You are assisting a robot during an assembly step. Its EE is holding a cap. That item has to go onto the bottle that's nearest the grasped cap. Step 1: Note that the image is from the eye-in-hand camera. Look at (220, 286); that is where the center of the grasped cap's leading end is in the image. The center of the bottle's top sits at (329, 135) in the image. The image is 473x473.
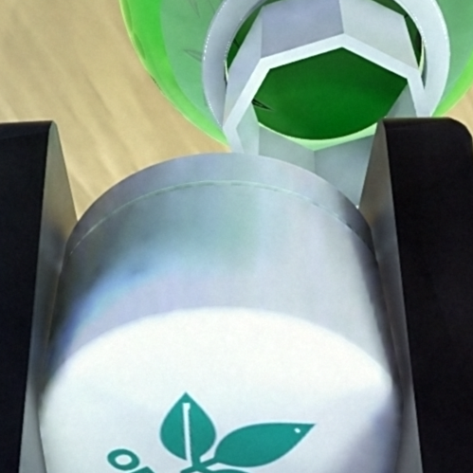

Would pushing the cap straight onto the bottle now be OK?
No. Swing the cap's back end 3 deg left and 5 deg closer to the camera, pivoting on its leading end. Move the cap 0.0112 m right. Then push it straight on.
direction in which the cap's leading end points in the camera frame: [0.04, -0.62, 0.79]
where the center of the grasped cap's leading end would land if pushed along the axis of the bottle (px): (232, 141)
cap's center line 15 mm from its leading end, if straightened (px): (211, 394)
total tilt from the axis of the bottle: 5 deg
